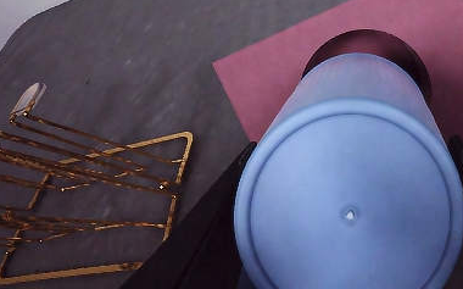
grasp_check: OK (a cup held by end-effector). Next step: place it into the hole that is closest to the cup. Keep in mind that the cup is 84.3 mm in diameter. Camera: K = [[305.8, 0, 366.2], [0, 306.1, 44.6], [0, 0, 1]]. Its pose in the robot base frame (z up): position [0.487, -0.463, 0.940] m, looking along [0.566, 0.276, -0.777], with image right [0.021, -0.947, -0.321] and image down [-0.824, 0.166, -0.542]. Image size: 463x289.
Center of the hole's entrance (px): [365, 95]
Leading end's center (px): [357, 123]
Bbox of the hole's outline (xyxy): [299, 29, 431, 160]
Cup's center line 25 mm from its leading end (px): [356, 134]
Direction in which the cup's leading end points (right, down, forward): [-0.01, 0.05, 1.00]
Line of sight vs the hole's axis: 13°
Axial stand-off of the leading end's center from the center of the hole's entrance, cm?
Unclear from nearly end-on: probably 1.20 to 3.40 cm. A look from the side would help.
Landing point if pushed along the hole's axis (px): [358, 115]
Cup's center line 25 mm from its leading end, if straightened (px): [356, 139]
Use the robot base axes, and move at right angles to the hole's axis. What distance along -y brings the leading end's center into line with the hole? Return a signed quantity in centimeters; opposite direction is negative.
0.69
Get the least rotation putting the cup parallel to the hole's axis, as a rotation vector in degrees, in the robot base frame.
[0, -6, -2]
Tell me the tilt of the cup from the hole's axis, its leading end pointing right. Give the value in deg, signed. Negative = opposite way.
0
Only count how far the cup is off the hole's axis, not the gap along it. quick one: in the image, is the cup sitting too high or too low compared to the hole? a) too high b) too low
b
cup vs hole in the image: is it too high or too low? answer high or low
low
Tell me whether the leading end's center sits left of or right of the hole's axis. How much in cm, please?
0.49 cm left
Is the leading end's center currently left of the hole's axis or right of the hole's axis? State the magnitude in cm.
0.49 cm left
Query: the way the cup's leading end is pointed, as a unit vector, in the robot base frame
[0.53, 0.29, -0.80]
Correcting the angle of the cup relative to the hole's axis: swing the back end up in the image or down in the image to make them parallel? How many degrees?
6° down
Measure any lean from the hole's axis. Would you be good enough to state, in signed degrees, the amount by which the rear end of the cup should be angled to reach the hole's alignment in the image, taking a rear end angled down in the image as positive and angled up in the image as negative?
+6°
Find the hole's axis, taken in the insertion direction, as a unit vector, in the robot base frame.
[0.62, 0.27, -0.74]
